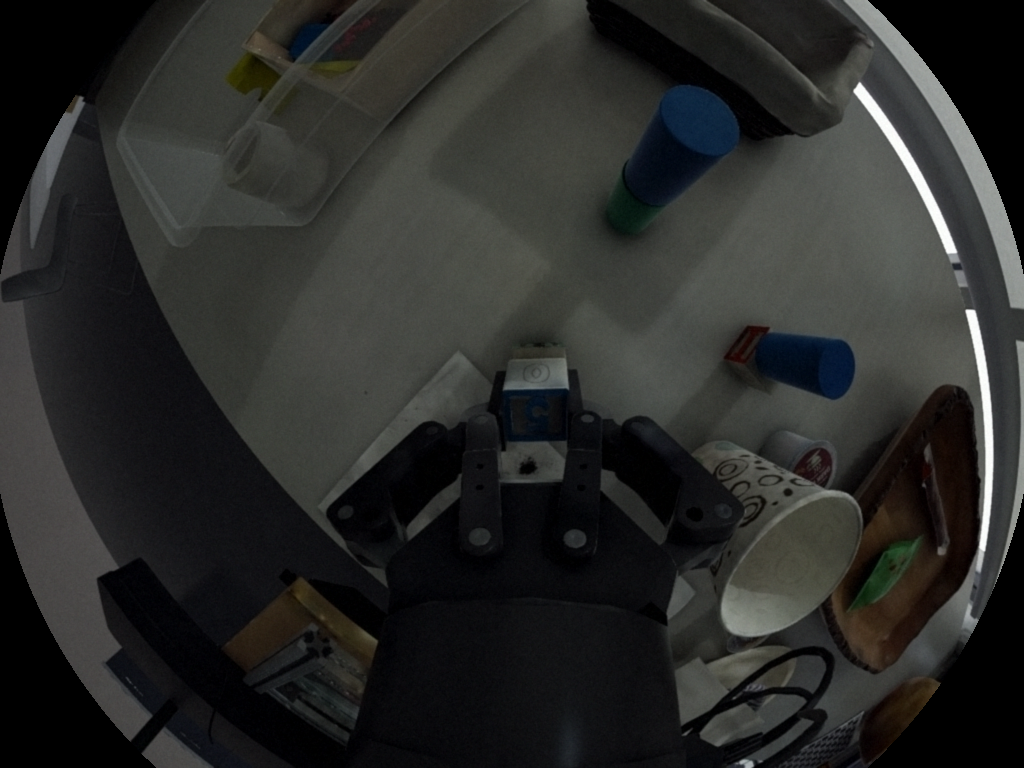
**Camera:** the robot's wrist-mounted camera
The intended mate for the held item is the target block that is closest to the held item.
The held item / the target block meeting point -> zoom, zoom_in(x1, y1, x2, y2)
zoom_in(480, 310, 600, 430)
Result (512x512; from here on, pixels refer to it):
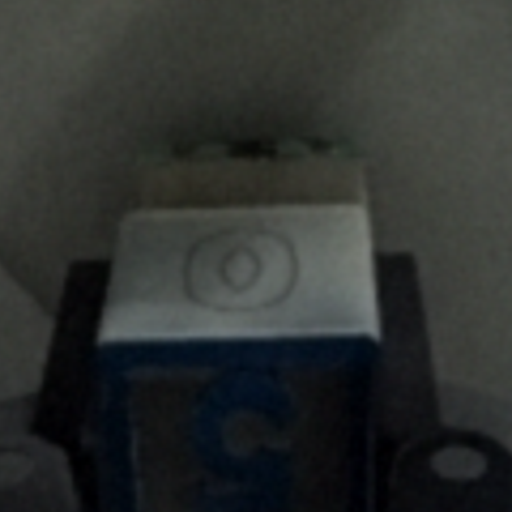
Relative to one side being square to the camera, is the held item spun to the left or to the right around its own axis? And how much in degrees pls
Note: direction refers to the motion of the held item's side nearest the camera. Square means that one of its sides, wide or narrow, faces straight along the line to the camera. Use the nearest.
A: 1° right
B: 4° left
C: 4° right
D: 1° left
B
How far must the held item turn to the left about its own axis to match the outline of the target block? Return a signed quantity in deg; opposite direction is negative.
1
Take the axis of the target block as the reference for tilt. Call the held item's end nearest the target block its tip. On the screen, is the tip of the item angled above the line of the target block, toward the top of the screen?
Yes
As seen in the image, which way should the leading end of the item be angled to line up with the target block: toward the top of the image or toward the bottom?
bottom
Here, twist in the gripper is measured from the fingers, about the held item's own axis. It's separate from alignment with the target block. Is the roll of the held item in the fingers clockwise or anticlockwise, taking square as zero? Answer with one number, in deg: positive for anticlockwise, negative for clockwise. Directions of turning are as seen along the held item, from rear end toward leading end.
0
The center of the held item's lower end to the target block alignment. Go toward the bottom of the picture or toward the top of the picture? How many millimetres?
3 mm up
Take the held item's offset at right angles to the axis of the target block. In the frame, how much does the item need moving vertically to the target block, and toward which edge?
3 mm, toward the top edge
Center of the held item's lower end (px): [248, 314]
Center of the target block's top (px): [253, 277]
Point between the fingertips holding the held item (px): [245, 325]
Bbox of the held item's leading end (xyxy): [120, 204, 367, 415]
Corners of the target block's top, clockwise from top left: [132, 164], [364, 154], [371, 388], [144, 396]
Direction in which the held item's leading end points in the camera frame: [0.08, -0.53, 0.85]
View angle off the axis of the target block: 9°
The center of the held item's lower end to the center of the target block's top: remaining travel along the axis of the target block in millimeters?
Unclear when looking along the axis: roughly 0 to 20 mm. A side view would settle it.
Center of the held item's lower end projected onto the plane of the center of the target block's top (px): [249, 303]
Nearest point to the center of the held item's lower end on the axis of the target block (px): [252, 287]
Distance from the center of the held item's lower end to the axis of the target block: 3 mm
